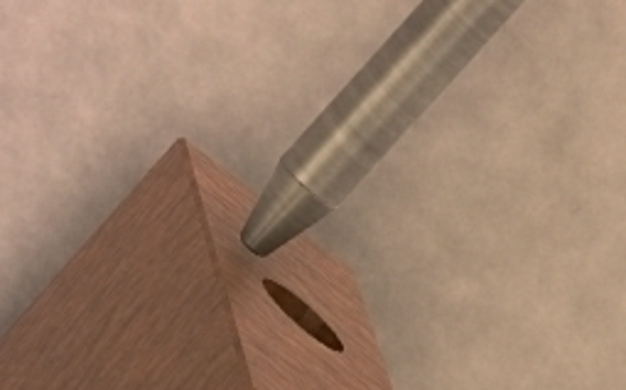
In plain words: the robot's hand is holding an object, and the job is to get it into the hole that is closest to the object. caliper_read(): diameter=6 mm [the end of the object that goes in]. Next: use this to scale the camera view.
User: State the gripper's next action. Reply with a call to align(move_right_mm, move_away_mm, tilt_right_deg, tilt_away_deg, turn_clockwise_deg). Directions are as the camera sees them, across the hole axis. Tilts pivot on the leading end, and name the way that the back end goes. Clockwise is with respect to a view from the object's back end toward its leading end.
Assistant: align(6.6, -1.8, 0, 1, 0)
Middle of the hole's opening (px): (303, 315)
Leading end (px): (250, 247)
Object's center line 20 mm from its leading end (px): (418, 61)
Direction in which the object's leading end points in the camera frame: [-0.67, 0.73, 0.17]
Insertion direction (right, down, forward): [-0.66, 0.73, 0.15]
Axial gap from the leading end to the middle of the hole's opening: 0.9 mm
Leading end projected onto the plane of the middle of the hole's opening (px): (243, 255)
